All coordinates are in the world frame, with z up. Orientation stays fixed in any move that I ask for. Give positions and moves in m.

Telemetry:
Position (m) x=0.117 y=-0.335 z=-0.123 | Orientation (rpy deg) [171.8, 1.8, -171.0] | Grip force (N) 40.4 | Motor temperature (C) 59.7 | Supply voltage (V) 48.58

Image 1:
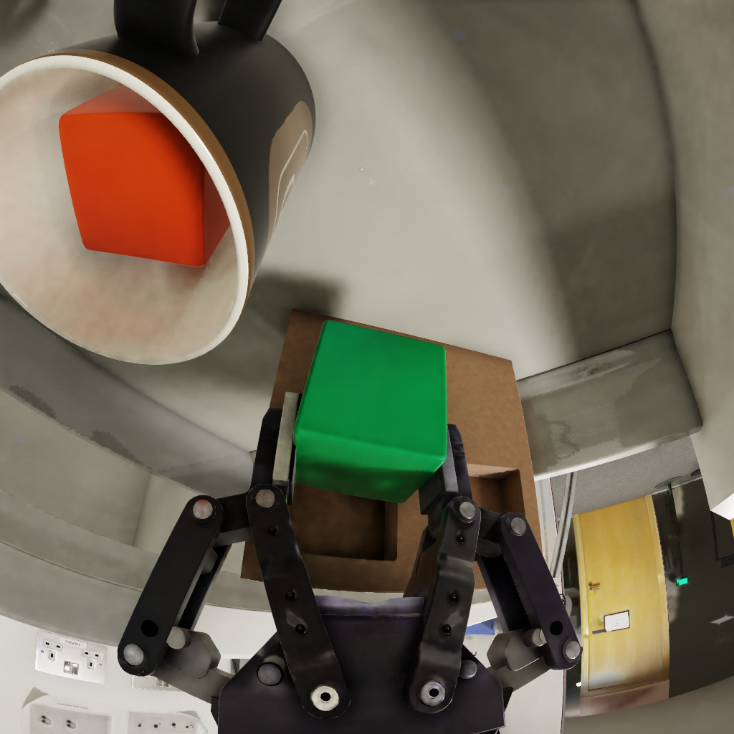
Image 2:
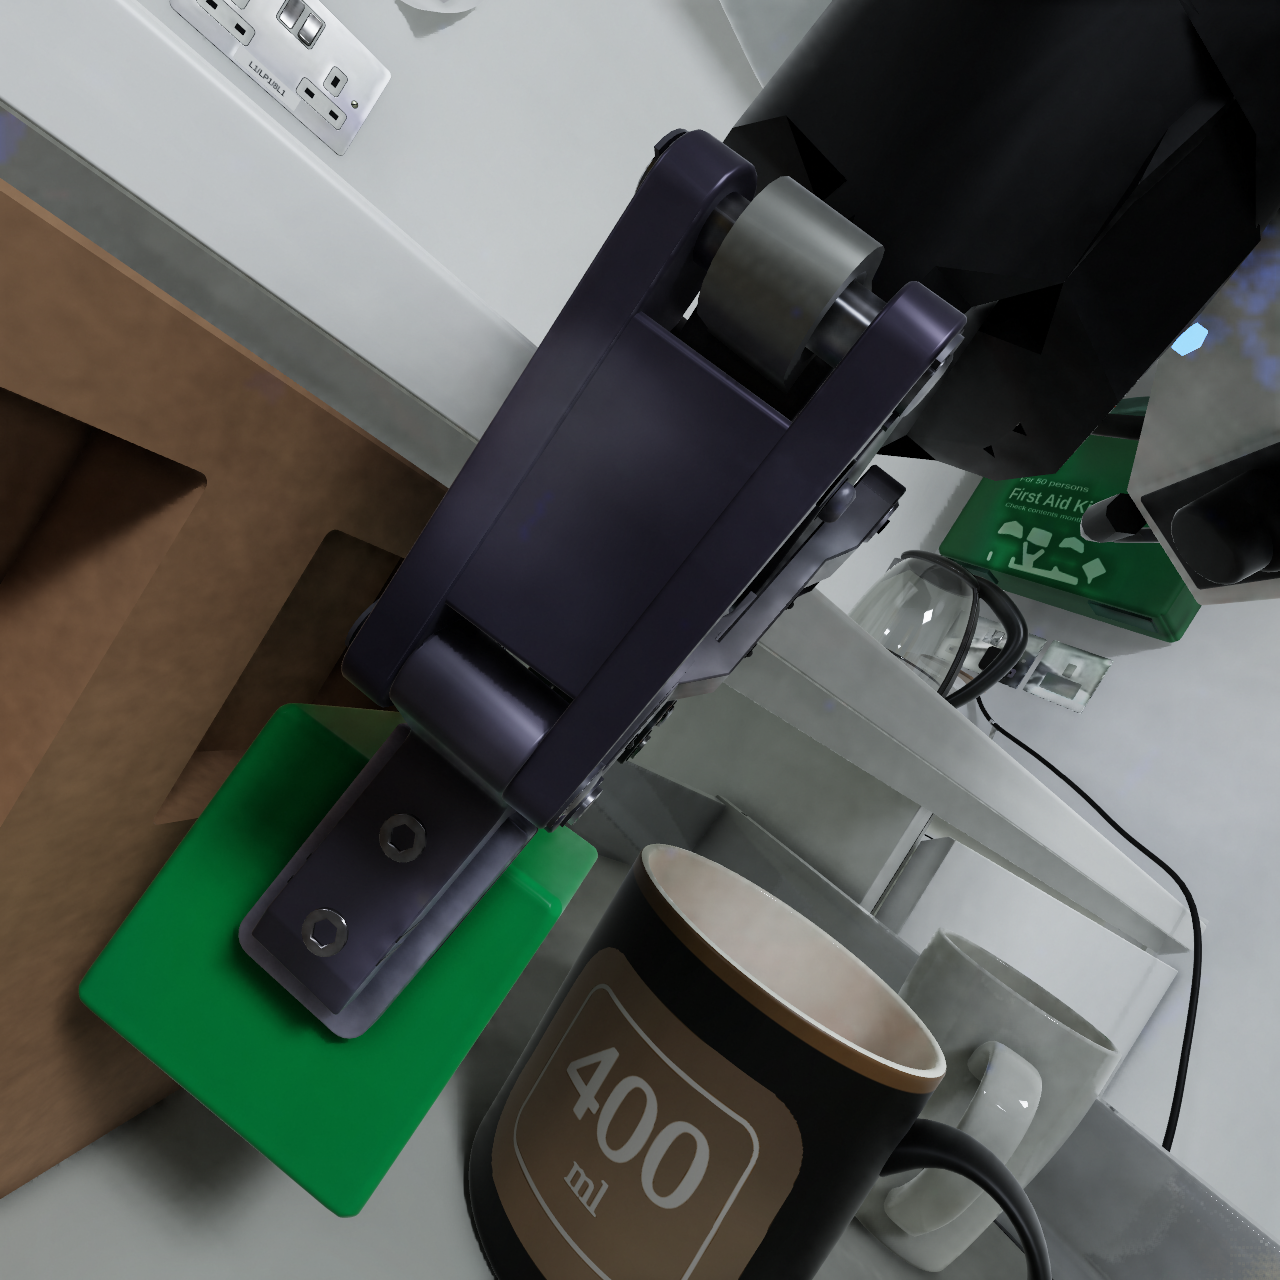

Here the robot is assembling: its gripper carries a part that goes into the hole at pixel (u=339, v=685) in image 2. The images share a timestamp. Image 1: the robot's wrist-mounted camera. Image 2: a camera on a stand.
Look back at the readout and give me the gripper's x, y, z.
x=0.117 y=-0.335 z=-0.123
